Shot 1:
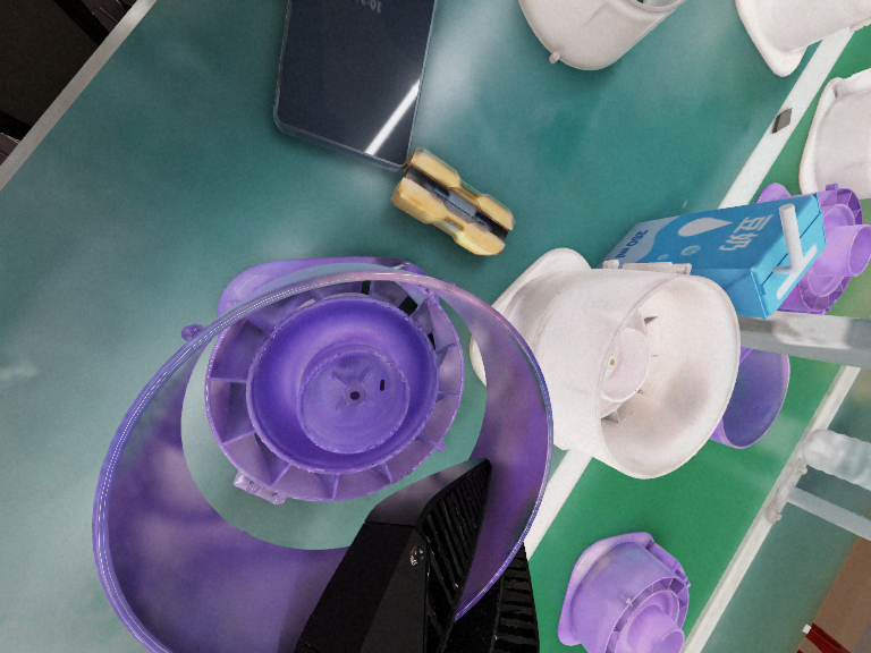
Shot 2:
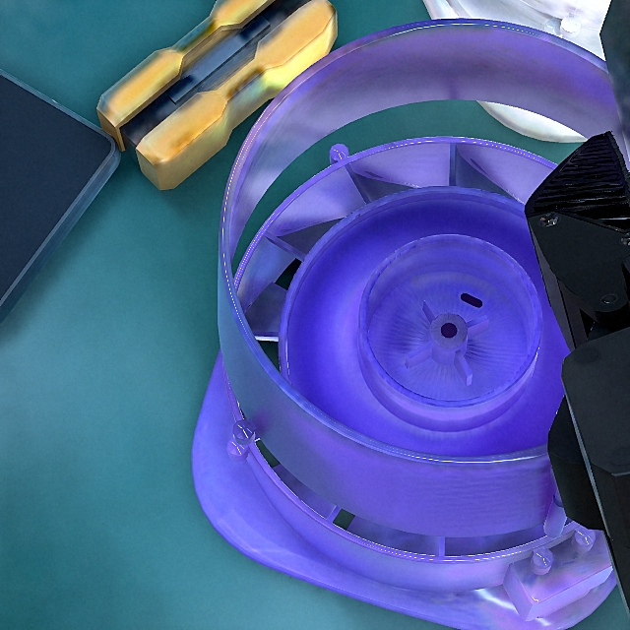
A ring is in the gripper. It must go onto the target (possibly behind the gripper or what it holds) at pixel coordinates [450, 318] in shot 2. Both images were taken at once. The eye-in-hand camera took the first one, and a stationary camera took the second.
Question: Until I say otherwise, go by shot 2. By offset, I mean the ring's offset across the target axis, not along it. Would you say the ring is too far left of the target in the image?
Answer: No
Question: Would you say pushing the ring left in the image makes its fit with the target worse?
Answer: No
